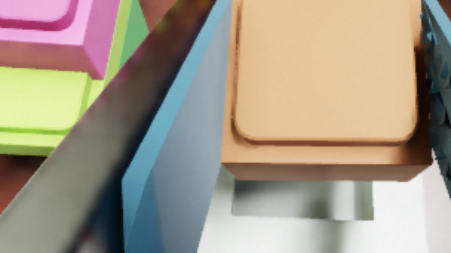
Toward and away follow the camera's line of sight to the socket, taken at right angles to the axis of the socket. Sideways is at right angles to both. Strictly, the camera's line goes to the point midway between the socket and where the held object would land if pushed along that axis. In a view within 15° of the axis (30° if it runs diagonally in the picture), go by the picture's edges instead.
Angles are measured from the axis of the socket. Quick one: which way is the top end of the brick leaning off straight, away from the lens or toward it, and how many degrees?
Toward the lens, 7°

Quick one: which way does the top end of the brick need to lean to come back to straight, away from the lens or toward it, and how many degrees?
Away from the lens, 7°

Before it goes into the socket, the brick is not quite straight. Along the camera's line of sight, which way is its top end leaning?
Toward the camera

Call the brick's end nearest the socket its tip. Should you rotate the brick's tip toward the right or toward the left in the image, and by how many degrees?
Toward the left, 5°

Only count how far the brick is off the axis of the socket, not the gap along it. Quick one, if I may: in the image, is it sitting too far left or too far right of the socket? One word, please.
left

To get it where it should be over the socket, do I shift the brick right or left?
right
